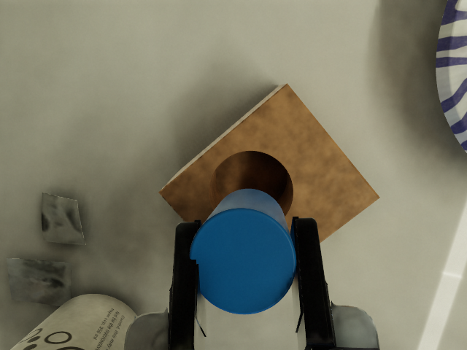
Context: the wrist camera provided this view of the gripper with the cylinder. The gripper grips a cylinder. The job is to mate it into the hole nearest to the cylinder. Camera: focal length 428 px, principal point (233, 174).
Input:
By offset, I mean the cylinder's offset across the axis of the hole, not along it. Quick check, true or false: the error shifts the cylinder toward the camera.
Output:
False
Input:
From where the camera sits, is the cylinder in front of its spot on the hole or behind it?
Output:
behind
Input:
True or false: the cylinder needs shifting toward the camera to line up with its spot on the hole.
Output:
True
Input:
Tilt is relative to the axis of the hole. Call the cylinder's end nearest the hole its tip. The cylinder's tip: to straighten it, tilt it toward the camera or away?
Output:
Toward, by 8.3°.
